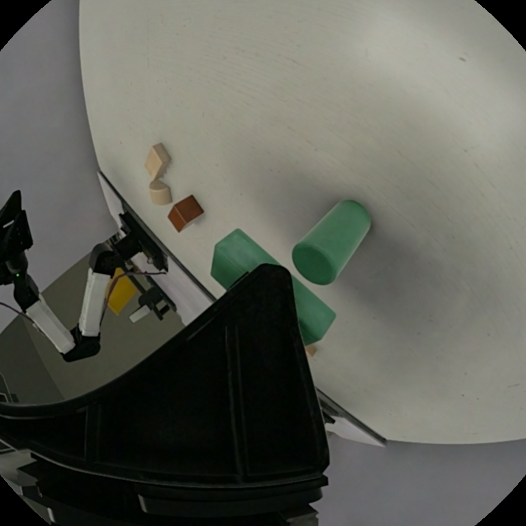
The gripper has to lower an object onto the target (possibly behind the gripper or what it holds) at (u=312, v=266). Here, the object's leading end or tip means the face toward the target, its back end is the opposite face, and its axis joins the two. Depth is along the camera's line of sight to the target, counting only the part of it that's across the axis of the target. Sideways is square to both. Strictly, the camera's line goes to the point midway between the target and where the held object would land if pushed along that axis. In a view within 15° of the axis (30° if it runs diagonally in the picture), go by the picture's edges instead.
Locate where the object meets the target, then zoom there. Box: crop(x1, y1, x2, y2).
crop(180, 180, 360, 360)
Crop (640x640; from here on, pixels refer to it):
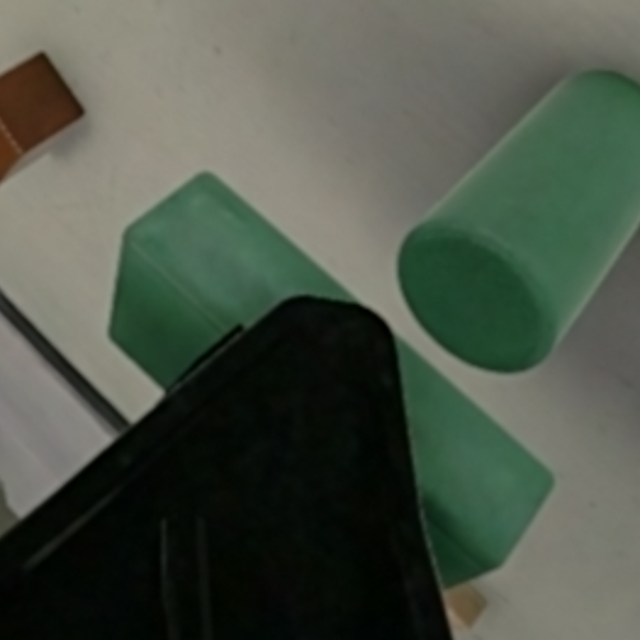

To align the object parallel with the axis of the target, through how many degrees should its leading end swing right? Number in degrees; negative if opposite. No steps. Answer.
0

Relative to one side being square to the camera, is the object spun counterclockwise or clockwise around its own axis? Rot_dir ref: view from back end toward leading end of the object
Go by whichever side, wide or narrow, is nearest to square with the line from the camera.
counterclockwise

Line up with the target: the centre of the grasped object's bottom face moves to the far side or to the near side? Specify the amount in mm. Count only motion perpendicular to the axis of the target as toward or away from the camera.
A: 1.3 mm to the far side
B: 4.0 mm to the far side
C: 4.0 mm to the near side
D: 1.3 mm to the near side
B

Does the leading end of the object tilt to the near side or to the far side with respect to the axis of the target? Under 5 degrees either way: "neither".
neither

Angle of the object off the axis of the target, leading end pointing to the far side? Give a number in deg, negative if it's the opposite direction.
0
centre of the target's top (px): (469, 305)
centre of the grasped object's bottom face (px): (347, 364)
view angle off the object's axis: 59 degrees
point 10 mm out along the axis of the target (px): (436, 343)
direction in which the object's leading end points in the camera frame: [0.62, -0.58, 0.53]
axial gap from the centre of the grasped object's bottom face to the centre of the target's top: 25.8 mm
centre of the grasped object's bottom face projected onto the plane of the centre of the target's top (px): (444, 261)
